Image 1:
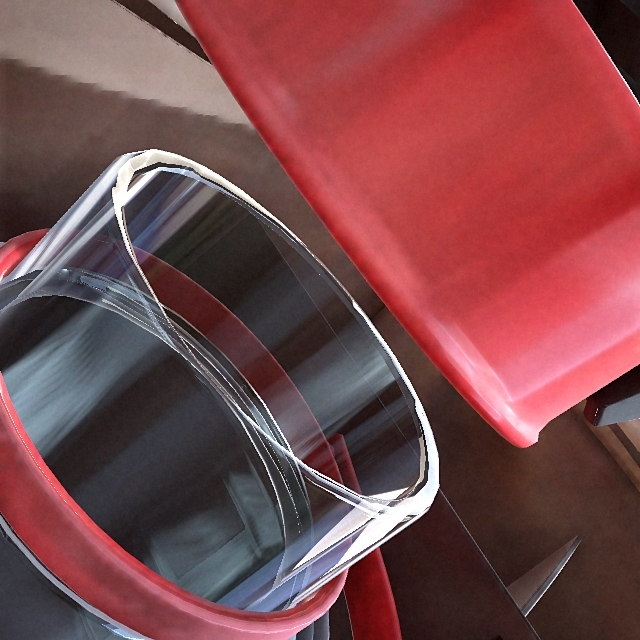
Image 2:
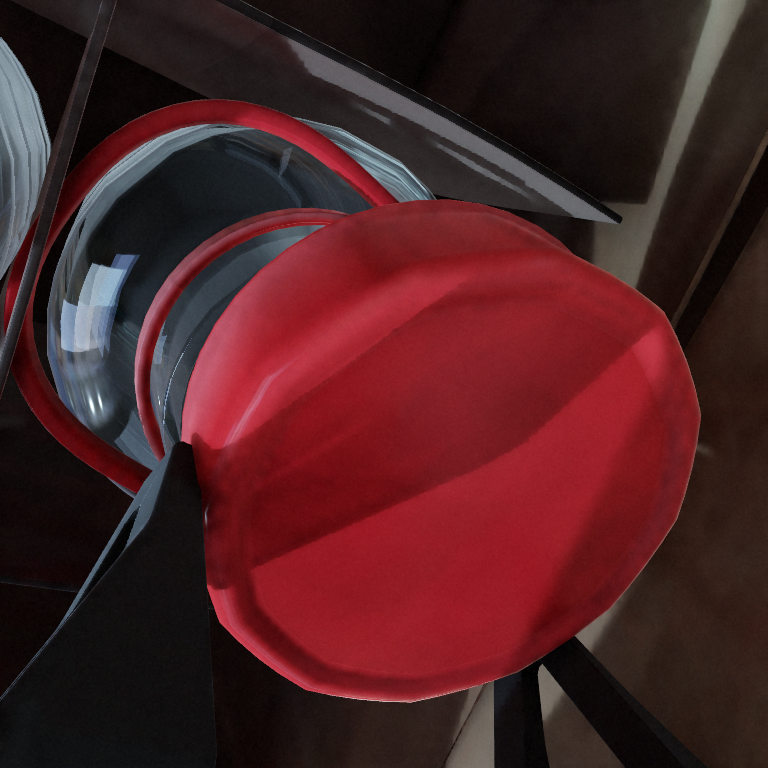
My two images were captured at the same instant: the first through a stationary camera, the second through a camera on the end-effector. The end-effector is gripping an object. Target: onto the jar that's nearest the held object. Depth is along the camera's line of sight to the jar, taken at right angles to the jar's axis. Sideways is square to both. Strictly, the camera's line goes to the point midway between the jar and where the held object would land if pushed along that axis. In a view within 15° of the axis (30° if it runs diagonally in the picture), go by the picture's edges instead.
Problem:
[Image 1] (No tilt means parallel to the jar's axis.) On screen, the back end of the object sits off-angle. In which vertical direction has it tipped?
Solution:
Down

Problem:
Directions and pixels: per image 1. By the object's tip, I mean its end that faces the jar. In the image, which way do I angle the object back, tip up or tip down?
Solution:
Tip down

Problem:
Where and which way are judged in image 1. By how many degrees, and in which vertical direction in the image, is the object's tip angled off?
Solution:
5° up

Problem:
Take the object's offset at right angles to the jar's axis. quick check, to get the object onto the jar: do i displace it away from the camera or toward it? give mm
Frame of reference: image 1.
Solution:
away from the camera, 9.7 mm

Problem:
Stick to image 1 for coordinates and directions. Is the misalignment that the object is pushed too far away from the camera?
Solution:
No

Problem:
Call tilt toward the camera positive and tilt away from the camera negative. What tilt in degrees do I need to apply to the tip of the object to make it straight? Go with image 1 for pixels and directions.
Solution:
-5°

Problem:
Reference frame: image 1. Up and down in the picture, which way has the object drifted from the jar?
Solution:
Up
